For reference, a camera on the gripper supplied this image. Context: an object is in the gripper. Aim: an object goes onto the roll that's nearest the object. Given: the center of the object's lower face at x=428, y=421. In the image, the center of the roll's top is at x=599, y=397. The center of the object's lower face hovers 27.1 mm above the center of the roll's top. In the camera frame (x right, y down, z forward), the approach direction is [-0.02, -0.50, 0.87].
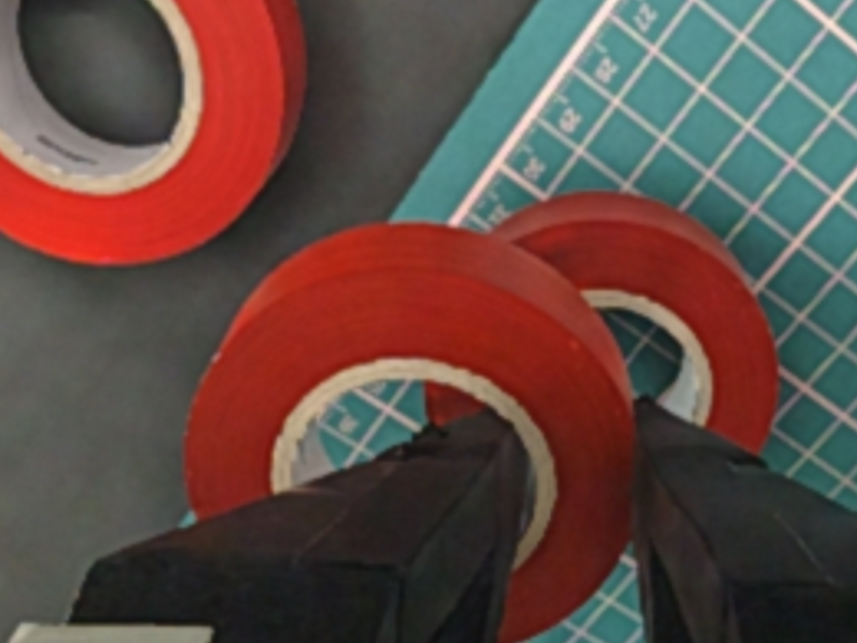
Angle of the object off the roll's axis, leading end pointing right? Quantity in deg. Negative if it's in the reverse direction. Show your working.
Leading end at x=428, y=421
10 mm back along its center line: x=422, y=455
If it were straight, that would be at x=421, y=454
The difference has a component of 1.1 px right
At about 7.32 px/mm, that's 1.1 / 7.32 = 0.2 mm
Its back end leans asin(0.2 / 10) = 1° that way, so its leading end points left
Answer: -1
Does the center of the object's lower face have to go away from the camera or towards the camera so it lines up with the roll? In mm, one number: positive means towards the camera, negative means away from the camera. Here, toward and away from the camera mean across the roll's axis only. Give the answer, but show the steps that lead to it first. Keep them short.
Leading end at x=428, y=421, roll at x=599, y=397
Gap along the axis ≈ 27.1 mm
Pushed straight on, it lands at x=444, y=346
Its miss has a component of 39.7 px towards the camera
Scale that way ≈ 5.48 px/mm
Offset = 39.7 / 5.48 = 7.2 mm
Answer: -7.2
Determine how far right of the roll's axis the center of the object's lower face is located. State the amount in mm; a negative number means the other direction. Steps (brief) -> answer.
Leading end at x=428, y=421, roll at x=599, y=397
Gap along the axis ≈ 27.1 mm
Pushed straight on, it lands at x=444, y=346
Its miss has a component of 158.7 px left
Scale that way ≈ 6.02 px/mm
Offset = 158.7 / 6.02 = 26.4 mm
Answer: -26.4
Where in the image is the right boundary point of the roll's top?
x=778, y=409
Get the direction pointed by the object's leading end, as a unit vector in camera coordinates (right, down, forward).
[-0.03, -0.51, 0.86]
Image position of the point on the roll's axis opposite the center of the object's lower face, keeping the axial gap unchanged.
x=605, y=476
